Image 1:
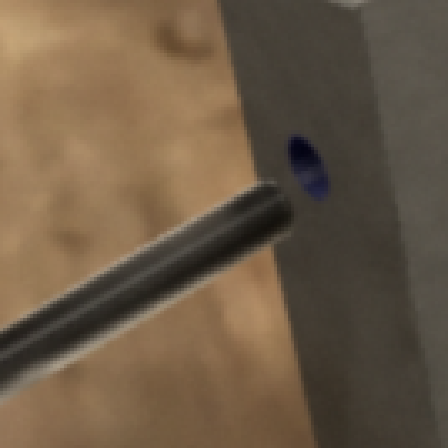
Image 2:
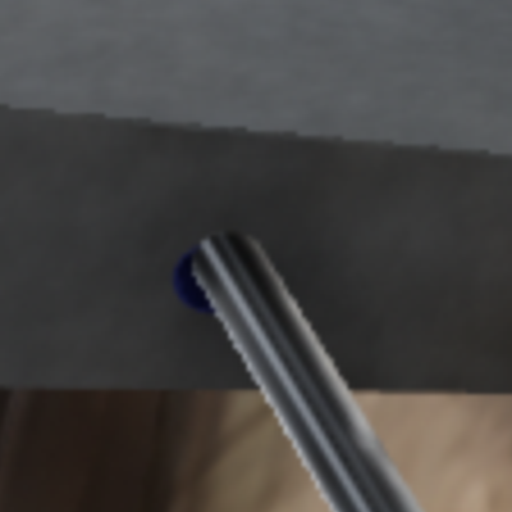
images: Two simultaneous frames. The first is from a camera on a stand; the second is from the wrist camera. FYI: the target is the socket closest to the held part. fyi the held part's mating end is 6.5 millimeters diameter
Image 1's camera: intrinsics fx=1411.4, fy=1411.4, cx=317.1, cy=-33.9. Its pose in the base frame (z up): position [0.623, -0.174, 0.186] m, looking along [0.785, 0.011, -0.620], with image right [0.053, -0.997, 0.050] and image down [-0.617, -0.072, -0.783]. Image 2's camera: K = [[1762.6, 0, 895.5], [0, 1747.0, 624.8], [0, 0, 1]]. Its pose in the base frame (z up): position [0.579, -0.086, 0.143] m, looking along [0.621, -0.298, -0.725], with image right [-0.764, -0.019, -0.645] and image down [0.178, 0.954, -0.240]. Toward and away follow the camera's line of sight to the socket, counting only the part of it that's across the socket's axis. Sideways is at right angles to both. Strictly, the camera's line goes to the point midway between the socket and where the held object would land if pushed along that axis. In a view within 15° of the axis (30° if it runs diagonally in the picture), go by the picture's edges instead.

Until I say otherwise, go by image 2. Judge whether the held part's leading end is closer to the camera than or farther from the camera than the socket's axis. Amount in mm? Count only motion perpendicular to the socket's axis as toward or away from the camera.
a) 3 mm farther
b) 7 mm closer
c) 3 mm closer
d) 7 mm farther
b
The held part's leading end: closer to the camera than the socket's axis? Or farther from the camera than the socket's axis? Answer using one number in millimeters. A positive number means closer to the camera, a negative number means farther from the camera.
7
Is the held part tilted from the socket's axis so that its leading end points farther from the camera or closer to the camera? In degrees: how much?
closer, 10°
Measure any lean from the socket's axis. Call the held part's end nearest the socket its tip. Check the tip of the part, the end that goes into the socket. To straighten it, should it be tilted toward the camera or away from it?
Away from it
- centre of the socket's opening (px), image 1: (307, 167)
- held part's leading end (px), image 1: (283, 202)
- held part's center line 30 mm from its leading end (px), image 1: (34, 346)
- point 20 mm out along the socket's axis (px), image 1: (159, 241)
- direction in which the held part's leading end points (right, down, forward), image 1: [0.84, -0.44, 0.33]
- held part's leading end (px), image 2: (223, 253)
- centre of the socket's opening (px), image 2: (215, 278)
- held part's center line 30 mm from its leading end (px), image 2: (346, 458)
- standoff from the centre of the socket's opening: 8 mm
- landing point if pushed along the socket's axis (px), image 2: (205, 214)
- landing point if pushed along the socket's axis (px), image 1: (340, 173)
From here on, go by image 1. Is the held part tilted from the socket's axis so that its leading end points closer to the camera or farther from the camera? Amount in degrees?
closer, 11°
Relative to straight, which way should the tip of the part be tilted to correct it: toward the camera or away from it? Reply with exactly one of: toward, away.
away
